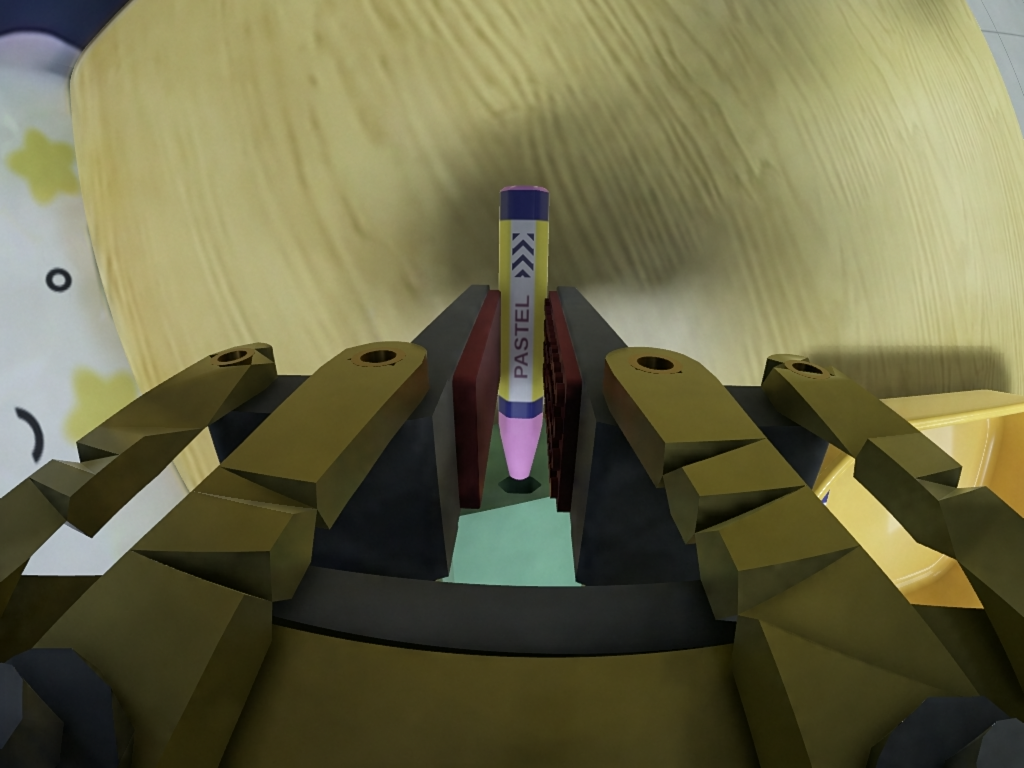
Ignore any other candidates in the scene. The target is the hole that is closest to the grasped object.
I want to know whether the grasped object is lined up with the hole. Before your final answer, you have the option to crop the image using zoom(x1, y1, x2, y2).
zoom(430, 300, 700, 570)
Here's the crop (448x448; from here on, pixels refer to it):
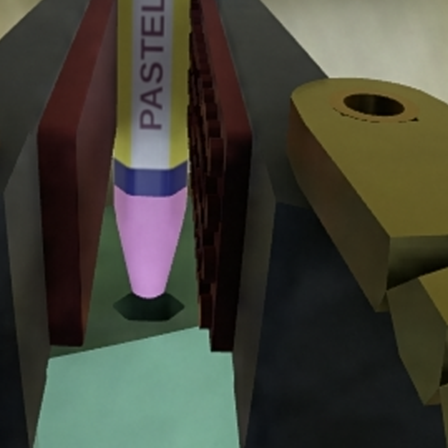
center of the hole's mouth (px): (148, 306)
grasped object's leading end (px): (148, 292)
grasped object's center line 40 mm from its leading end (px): (153, 53)
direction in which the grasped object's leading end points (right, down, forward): [-0.01, 0.95, 0.31]
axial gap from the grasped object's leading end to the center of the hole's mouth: 4.1 mm
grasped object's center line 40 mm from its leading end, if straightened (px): (149, 50)
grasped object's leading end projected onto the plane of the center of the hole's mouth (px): (148, 314)
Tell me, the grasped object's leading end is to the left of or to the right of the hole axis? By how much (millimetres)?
left, 0.1 mm
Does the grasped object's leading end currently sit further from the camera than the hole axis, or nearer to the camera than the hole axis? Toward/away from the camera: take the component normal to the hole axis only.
nearer
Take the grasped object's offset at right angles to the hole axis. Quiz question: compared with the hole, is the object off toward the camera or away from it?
Toward it
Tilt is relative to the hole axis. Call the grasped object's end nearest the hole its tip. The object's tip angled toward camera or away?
away
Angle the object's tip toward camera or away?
toward
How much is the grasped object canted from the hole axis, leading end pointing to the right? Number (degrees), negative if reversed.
-1
